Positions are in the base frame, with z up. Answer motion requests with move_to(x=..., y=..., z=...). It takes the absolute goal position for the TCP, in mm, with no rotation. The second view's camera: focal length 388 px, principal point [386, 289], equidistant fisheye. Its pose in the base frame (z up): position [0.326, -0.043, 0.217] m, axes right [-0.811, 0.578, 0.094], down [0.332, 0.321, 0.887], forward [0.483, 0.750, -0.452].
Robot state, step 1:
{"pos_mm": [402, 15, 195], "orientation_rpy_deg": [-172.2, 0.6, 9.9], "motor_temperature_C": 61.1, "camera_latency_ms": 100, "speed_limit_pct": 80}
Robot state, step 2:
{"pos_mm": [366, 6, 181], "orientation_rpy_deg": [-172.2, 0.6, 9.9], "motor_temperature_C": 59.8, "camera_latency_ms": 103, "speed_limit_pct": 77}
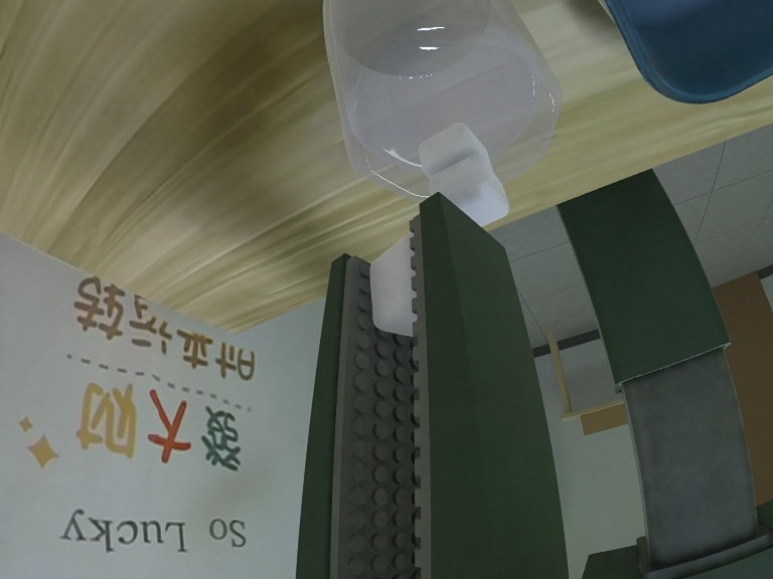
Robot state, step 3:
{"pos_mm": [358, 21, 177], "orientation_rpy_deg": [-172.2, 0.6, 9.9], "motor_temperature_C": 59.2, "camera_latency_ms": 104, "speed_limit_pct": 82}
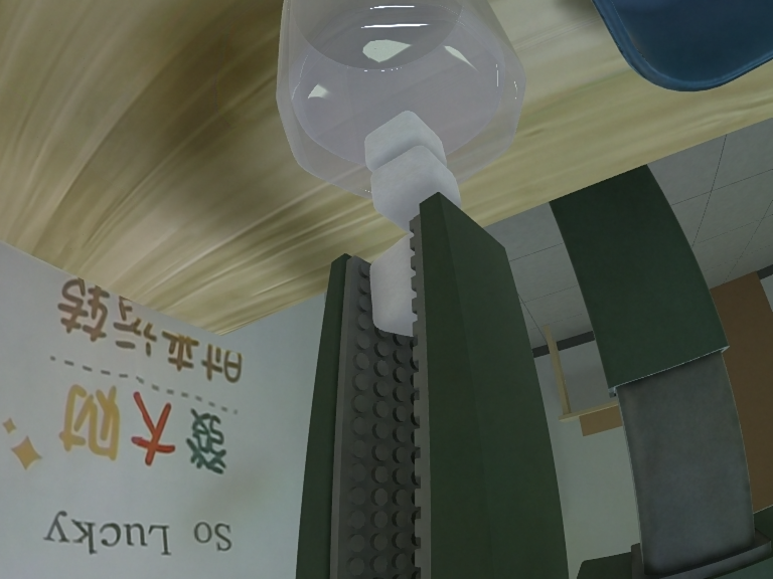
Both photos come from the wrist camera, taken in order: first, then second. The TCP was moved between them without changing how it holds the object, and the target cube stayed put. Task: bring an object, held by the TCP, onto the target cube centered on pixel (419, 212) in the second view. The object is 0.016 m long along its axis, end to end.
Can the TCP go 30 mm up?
move_to(x=358, y=21, z=207)
